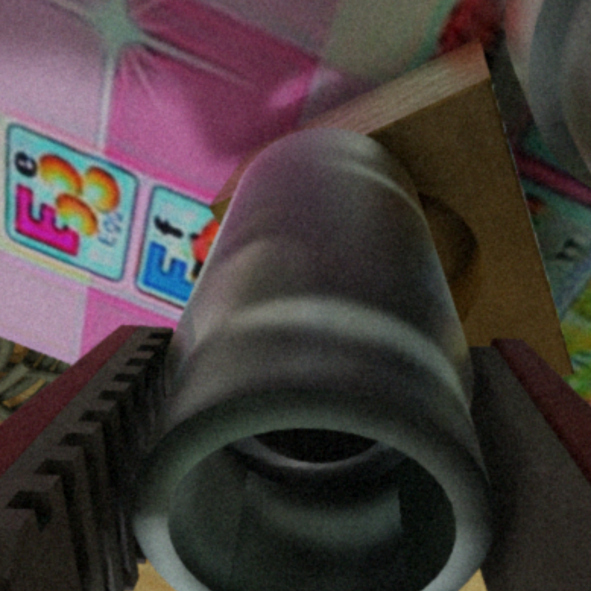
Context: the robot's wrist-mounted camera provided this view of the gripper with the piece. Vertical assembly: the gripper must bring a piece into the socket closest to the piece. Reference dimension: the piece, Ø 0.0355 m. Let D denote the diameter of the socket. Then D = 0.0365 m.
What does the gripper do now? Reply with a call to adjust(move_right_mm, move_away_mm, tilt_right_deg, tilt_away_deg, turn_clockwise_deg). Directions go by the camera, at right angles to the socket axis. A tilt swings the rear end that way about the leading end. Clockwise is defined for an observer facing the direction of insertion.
adjust(14.0, 9.0, -7, 5, 0)
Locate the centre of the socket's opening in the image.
(388, 277)
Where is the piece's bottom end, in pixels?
(325, 228)
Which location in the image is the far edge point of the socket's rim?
(368, 349)
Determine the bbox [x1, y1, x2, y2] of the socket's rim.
[298, 188, 482, 351]
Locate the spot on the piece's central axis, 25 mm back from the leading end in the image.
(322, 289)
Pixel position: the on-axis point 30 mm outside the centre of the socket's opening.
(376, 369)
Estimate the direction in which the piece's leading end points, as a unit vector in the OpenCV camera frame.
[0.04, -0.59, 0.80]
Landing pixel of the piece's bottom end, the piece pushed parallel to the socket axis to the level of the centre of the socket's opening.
(327, 221)
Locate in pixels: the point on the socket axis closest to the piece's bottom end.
(387, 285)
